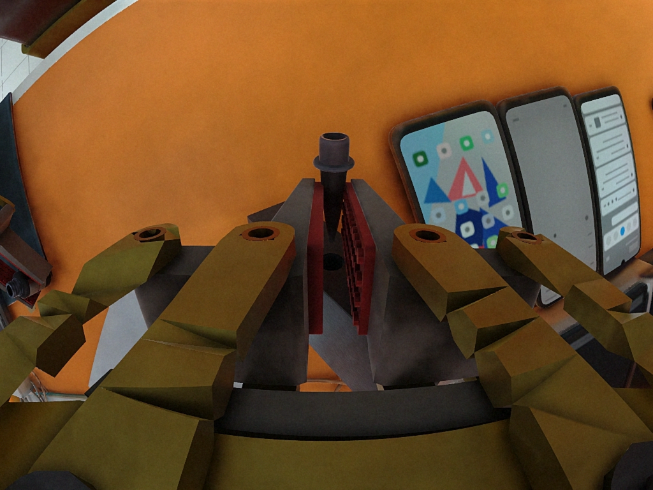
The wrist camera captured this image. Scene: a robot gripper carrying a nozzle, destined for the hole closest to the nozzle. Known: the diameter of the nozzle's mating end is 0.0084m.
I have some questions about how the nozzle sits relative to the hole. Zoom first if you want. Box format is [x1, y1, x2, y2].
[260, 140, 400, 280]
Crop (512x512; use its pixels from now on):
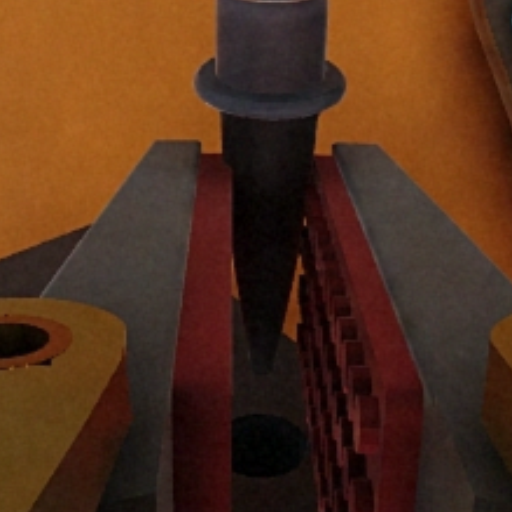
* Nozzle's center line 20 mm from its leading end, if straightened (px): [266, 206]
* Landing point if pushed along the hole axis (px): [261, 410]
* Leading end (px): [262, 370]

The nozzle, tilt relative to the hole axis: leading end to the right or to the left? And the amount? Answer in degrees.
0°

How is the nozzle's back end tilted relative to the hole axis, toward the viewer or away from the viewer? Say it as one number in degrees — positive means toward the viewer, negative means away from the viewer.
-1
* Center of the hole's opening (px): [260, 444]

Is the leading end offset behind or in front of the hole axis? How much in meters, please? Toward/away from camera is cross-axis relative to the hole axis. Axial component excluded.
0.0055 m behind

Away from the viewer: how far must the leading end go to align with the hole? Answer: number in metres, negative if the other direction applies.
-0.0055
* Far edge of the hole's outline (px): [261, 413]
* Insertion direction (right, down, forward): [-0.01, 0.77, 0.63]
